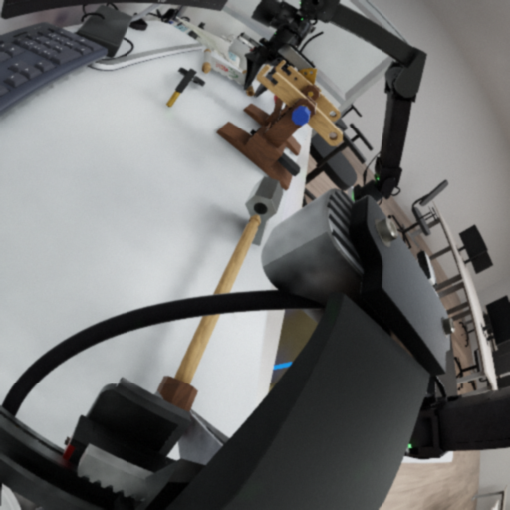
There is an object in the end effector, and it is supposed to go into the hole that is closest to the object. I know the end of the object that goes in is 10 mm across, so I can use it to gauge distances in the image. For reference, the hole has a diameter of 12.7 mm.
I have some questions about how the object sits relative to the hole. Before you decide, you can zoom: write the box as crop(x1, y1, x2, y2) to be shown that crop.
crop(190, 160, 290, 260)
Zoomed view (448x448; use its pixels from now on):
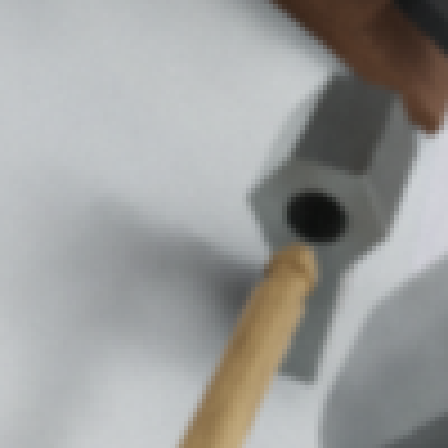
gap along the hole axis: 5 mm
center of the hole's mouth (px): [316, 217]
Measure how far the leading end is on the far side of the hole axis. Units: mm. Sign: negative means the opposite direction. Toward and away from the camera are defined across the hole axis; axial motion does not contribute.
6
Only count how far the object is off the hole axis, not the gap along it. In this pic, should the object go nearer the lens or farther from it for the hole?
Nearer
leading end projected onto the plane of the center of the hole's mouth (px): [306, 239]
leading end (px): [300, 254]
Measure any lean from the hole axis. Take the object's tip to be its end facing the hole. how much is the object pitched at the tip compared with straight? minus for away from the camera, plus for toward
+2.9°
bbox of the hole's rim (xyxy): [285, 190, 347, 244]
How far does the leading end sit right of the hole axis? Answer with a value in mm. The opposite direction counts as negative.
0
